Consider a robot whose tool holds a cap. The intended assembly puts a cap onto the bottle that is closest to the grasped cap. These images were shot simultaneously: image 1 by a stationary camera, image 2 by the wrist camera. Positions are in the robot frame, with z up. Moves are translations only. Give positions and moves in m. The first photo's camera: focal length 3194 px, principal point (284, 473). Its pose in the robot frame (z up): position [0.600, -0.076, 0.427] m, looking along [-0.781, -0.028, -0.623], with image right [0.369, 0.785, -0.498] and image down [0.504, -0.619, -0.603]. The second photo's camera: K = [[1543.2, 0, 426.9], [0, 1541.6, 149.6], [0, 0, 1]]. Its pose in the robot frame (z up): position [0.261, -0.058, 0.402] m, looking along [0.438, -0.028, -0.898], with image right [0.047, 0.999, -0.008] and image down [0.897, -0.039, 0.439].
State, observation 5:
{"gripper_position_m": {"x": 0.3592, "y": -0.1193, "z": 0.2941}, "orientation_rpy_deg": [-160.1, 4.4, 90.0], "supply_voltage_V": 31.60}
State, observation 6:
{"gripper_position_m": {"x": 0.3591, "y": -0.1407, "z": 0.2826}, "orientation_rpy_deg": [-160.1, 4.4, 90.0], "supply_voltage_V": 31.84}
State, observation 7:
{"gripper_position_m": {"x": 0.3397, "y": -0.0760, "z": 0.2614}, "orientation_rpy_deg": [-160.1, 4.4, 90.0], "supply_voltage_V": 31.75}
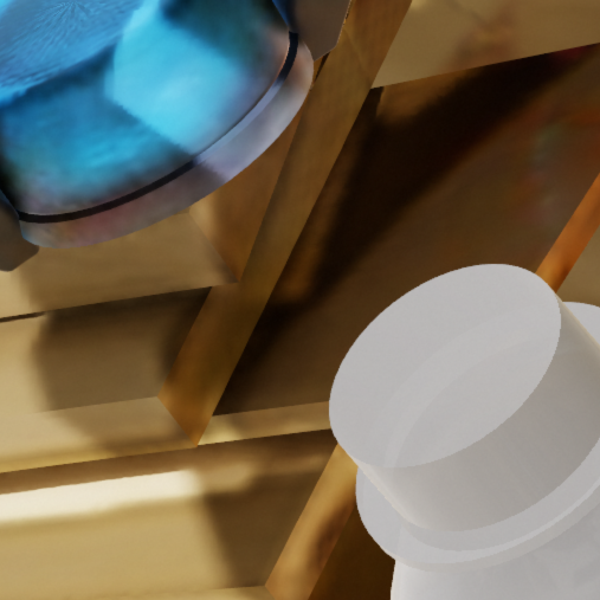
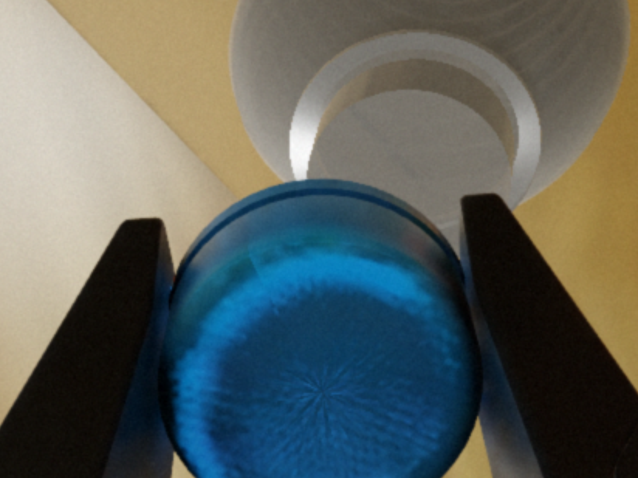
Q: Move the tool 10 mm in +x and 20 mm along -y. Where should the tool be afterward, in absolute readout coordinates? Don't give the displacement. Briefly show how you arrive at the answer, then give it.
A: Now at {"x": 0.3397, "y": -0.0760, "z": 0.2614}
Move by {"x": 0.0100, "y": -0.0200, "z": 0.0000}
x: 0.3397 + 0.0100 = 0.3497
y: -0.0760 - 0.0200 = -0.0960
z: 0.2614 + 0.0000 = 0.2614
Answer: {"x": 0.3497, "y": -0.0960, "z": 0.2614}

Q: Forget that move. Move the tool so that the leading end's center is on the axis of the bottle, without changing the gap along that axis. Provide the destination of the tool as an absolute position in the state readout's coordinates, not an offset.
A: {"x": 0.3435, "y": -0.0677, "z": 0.2614}

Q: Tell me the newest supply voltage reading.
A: 31.75 V
